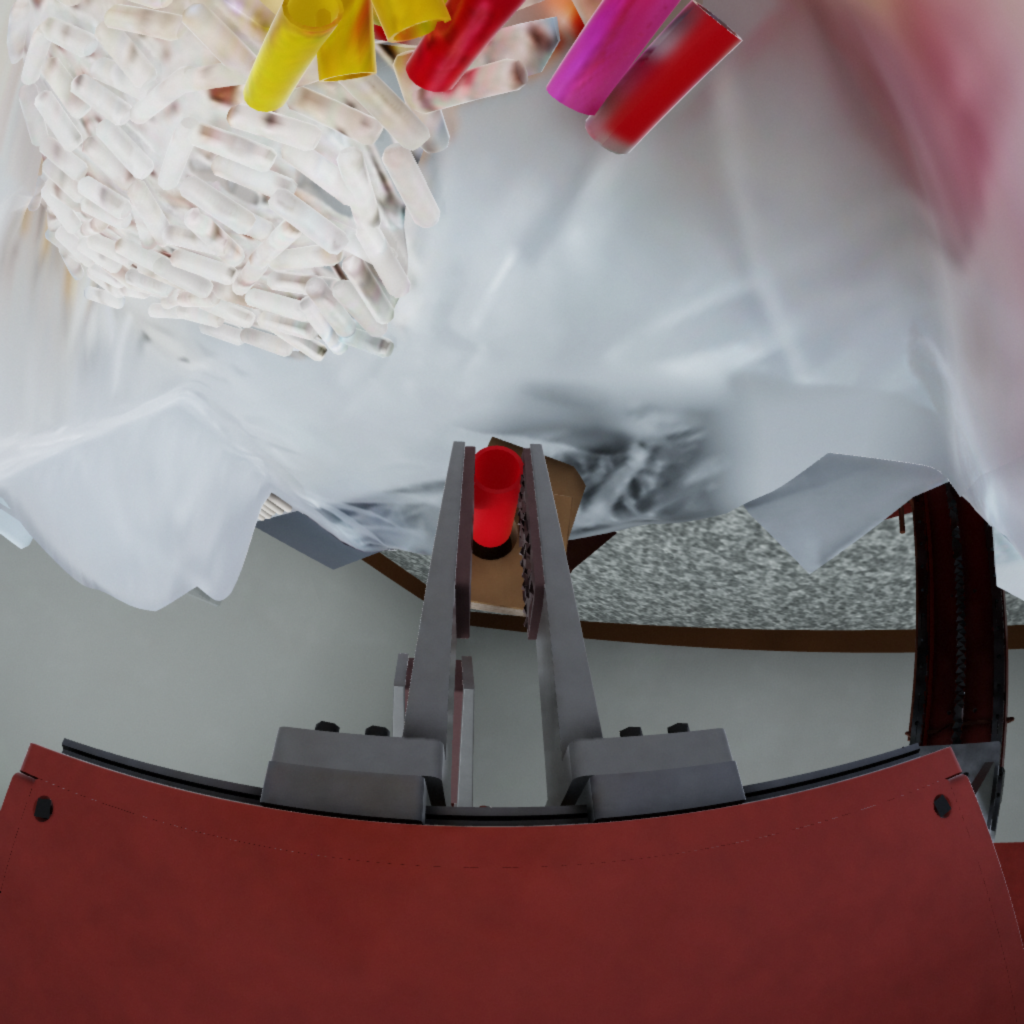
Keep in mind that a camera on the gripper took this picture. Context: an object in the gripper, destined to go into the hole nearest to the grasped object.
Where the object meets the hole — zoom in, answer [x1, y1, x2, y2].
[420, 460, 560, 600]
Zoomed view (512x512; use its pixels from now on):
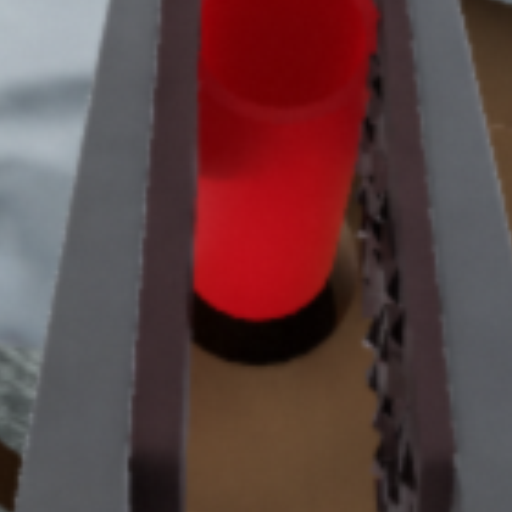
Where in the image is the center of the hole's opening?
(257, 265)
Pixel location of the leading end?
(257, 251)
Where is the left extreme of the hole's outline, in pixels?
(155, 263)
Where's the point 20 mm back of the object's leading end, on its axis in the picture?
(266, 165)
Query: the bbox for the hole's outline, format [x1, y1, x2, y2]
[155, 167, 358, 366]
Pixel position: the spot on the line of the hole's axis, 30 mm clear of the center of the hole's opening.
(272, 194)
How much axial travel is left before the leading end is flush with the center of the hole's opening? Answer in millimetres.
Can't tell exactly when looking along the axis: about 0 to 17 mm. A look from the side would settle it.
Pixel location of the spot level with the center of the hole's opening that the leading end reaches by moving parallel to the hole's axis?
(255, 257)
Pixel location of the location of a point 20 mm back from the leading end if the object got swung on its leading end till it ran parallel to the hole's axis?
(266, 203)
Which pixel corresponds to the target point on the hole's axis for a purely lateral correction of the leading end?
(258, 259)
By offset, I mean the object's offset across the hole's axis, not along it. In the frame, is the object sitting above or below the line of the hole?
Above
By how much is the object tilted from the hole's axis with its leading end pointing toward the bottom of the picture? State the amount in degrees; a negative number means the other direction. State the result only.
10.3
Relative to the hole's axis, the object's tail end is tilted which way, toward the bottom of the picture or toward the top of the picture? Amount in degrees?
10.3° up
